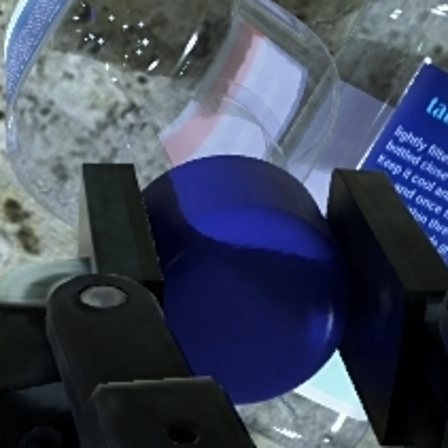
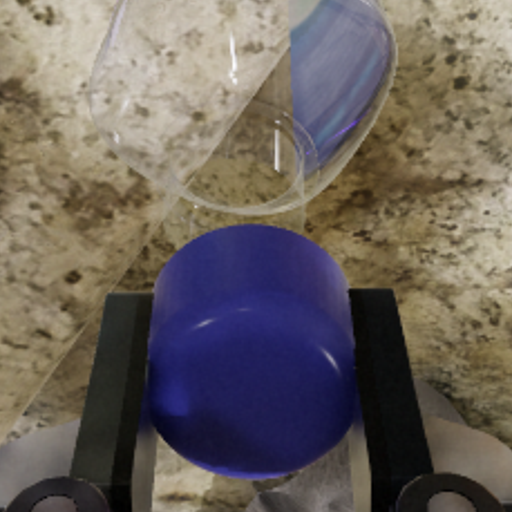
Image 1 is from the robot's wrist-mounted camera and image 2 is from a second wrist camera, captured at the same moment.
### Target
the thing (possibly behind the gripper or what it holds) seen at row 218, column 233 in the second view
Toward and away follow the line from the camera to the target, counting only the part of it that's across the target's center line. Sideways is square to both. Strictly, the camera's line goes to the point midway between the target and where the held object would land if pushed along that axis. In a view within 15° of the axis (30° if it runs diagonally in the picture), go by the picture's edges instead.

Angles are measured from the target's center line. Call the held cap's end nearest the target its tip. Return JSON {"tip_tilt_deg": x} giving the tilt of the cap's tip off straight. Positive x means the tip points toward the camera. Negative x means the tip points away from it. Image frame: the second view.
{"tip_tilt_deg": -7.6}
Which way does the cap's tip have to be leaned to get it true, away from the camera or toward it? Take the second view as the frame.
Toward
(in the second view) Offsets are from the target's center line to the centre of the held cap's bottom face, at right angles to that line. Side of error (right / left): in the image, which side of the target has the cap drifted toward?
Right
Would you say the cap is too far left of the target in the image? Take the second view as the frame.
No
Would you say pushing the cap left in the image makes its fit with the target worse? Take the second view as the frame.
No
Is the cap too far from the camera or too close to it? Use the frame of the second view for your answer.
Too close to the camera, by 2.0 mm.
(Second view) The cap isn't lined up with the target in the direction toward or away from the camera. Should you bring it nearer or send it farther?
Farther
